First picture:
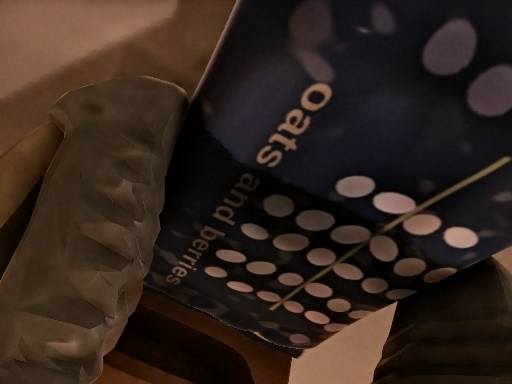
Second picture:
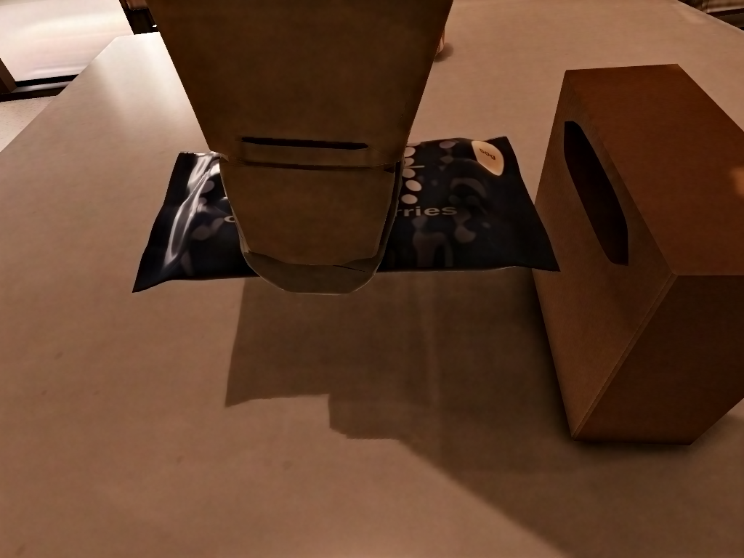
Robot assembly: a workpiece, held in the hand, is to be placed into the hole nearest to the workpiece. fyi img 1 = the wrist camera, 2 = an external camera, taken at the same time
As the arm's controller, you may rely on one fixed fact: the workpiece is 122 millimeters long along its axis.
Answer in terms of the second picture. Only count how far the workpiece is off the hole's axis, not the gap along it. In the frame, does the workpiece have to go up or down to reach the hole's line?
It has to go up in the frame.
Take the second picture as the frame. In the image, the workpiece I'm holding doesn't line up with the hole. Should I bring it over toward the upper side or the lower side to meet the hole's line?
upper
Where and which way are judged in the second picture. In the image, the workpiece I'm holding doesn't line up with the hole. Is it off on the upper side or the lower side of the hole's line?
lower
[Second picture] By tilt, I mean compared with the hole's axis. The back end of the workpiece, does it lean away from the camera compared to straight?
No
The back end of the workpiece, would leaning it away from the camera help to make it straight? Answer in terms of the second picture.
Yes
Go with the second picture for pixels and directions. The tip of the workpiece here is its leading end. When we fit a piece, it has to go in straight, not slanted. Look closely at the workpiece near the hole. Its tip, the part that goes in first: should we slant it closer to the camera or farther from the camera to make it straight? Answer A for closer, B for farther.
A
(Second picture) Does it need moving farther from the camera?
No.
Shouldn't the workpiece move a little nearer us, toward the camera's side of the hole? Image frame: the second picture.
Yes
